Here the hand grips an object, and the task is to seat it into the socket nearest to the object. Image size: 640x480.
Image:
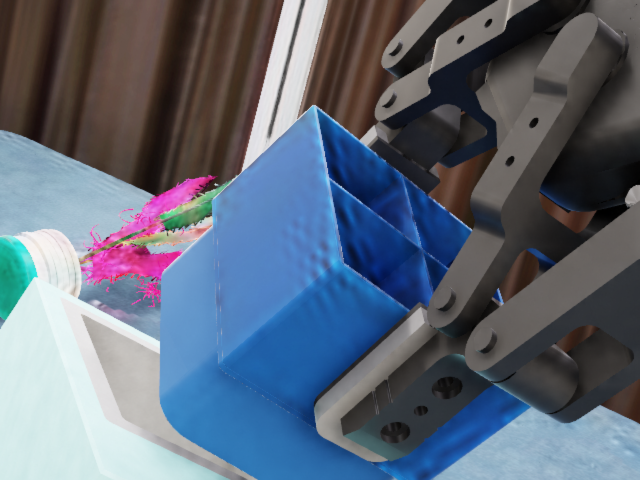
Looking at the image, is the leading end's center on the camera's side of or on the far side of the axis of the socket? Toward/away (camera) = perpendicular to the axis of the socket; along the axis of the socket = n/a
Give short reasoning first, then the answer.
Leading end at (250, 391), socket at (203, 413)
Gap along the axis ≈ 15.2 mm
Pushed straight in, it lands at (217, 439)
Its miss has a component of 13.7 px towards the camera
Scale that way ≈ 1.02 px/mm
Offset = 13.7 / 1.02 = 13.4 mm
Answer: Camera's side
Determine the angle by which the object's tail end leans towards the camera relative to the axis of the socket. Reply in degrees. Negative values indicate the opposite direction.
18
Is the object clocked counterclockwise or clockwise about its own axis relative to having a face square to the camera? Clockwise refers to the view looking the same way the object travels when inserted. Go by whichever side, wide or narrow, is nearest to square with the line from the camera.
Counterclockwise
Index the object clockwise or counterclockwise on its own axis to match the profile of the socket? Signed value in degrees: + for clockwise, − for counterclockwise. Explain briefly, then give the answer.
Across its leading end, its midline runs from (159, 334) to (334, 442)
Matched to the socket, that would run from (159, 333) to (334, 443)
So it's rolled about 1° counterclockwise
Answer: 1
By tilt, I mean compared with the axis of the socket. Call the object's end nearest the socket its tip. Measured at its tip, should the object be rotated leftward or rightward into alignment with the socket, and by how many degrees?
Rightward, 14°
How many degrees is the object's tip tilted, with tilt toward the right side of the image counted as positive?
-14°
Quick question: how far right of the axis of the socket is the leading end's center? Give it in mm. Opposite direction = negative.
6.9
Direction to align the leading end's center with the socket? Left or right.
Left
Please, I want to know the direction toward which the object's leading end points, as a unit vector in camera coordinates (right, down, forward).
[-0.70, 0.61, 0.38]
